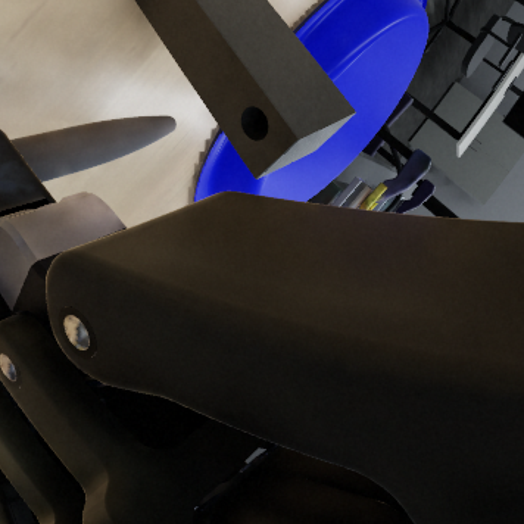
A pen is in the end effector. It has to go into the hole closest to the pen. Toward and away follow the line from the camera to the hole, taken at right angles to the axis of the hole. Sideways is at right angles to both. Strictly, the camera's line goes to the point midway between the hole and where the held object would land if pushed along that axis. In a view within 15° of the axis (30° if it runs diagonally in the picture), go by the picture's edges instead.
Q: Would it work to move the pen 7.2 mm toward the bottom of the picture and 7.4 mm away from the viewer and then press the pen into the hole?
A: No. That move goes the wrong way. Tilt the pen's tail end 10° away from the viewer, pivoting on its leading end. Shift the pen 7.2 mm toward the bottom of the picture and 7.4 mm toward the viewer. Then guide it straight in.
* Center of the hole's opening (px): (254, 123)
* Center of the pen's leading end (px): (171, 123)
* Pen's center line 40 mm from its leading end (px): (52, 155)
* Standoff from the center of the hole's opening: 22.3 mm
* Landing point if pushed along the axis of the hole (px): (228, 106)
